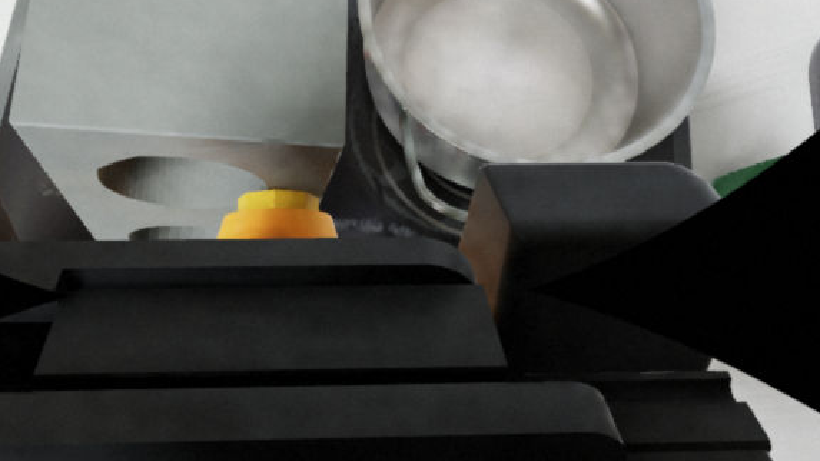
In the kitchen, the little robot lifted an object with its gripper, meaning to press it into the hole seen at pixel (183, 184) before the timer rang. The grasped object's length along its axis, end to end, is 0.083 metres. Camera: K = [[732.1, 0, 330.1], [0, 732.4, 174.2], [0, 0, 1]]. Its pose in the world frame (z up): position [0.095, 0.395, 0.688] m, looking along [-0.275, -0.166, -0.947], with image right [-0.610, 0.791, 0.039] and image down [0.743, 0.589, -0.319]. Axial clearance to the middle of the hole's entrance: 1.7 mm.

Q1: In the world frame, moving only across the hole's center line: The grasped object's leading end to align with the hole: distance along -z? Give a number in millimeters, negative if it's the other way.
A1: -2.2
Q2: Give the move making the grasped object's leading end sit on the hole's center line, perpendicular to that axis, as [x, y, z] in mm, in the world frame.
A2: [13.0, -17.6, 2.2]
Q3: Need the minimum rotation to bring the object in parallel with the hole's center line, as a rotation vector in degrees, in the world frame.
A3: [3, -4, -1]
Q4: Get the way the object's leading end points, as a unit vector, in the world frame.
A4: [-0.79, -0.61, 0.09]
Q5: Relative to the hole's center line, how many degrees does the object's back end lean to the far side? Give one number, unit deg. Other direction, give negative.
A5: +5
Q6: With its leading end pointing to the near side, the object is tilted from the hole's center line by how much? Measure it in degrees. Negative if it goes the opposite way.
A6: +5
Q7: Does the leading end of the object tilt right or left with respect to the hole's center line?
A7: left
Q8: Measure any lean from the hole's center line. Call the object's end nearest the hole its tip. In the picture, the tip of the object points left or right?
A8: left
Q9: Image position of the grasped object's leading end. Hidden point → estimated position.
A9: (278, 197)
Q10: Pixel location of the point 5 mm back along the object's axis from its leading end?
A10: (277, 218)
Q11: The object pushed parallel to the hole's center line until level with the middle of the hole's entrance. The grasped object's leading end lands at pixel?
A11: (278, 190)
